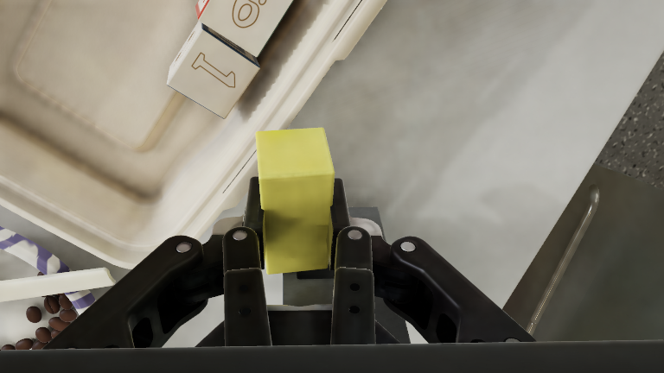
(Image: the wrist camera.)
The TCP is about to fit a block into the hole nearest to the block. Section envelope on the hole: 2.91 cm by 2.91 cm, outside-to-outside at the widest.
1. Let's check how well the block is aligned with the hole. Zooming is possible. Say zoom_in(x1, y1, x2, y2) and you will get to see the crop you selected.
zoom_in(210, 120, 440, 350)
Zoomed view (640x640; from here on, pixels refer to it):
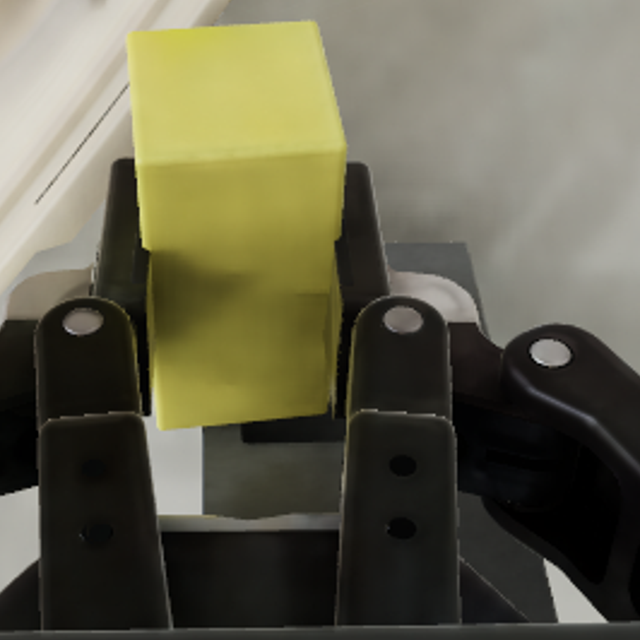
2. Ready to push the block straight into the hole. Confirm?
No. Tilt the block's rear end 7° away from the camera, pivoting on its leading end. Roll it 5° clockwise, as seen from its rear end. Shift the block 15 mm right and 1 mm toward the camera. Then slide it straight in.
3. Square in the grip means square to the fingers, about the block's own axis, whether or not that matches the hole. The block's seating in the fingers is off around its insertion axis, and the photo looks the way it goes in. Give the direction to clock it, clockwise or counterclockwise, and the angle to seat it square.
clockwise, 6°
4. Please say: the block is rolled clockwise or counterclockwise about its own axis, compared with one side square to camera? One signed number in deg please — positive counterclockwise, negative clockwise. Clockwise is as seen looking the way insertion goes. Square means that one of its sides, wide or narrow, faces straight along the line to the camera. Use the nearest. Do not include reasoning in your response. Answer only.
6
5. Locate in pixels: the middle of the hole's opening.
(325, 376)
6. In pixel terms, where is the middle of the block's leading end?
(234, 357)
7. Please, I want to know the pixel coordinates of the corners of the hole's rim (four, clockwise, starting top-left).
(237, 318), (400, 315), (421, 439), (241, 444)
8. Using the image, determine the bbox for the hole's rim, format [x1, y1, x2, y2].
[237, 315, 421, 444]
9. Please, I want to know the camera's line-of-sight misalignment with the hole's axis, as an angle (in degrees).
44°
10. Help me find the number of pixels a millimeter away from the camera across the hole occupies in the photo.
4.3
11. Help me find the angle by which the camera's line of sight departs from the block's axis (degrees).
38°
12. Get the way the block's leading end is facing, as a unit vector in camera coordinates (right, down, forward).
[-0.05, 0.71, 0.70]
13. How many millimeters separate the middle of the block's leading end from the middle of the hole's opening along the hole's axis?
2 mm
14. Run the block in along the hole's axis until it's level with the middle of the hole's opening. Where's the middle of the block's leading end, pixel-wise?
(234, 367)
